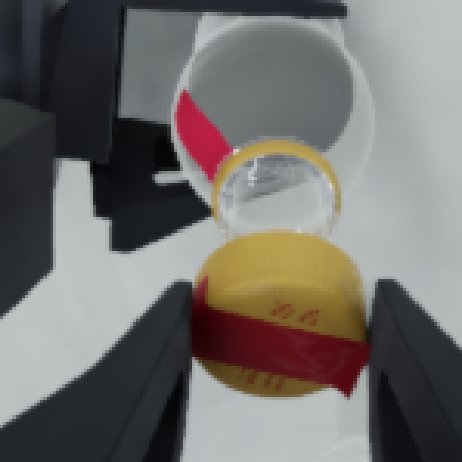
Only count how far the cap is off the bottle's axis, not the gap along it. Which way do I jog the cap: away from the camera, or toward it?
away
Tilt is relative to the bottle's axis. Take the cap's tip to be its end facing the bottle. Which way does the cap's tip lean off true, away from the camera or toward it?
Toward
